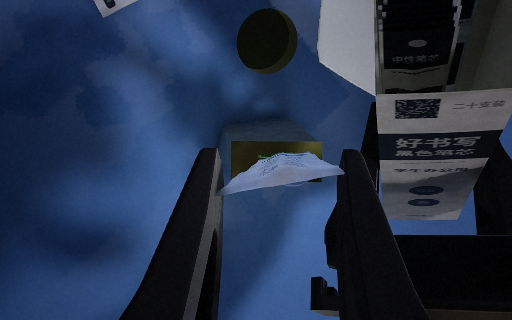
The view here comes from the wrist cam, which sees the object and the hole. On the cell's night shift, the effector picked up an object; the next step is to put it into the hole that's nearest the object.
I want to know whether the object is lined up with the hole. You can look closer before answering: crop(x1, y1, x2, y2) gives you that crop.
crop(220, 120, 330, 230)
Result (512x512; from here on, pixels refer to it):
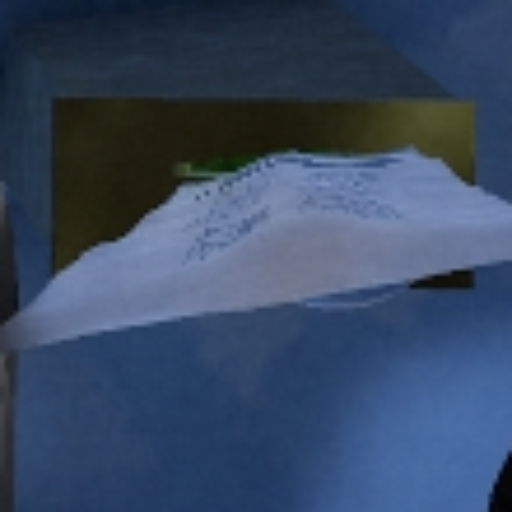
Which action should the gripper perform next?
It's lined up and straight, so push it straight in.
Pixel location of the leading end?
(299, 166)
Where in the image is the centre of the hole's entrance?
(302, 164)
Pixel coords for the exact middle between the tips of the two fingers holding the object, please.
(279, 190)
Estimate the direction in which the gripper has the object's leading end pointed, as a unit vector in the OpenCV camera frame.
[0.06, -0.04, 1.00]
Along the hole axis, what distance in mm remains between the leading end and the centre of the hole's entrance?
Can't tell exactly when looking along the axis: roughly 1 to 32 mm. A look from the side would help.
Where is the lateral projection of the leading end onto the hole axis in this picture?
(304, 170)
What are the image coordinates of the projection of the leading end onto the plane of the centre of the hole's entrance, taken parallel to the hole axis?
(297, 161)
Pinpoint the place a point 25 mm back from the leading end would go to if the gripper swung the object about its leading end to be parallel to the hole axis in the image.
(302, 173)
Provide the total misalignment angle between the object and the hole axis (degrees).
1
